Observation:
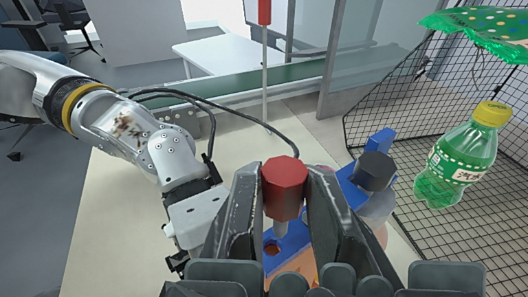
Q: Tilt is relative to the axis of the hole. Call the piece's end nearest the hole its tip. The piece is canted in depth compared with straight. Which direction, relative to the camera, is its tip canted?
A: Toward the camera
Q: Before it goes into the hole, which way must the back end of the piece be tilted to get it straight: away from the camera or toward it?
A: The back end must be tilted 5° toward the camera.
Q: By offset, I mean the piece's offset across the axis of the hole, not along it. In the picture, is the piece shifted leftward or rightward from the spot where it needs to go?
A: It's shifted rightward.
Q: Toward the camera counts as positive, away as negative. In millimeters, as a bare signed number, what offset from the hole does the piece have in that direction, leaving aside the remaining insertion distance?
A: -2.3
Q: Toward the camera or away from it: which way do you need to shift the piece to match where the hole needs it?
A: Toward
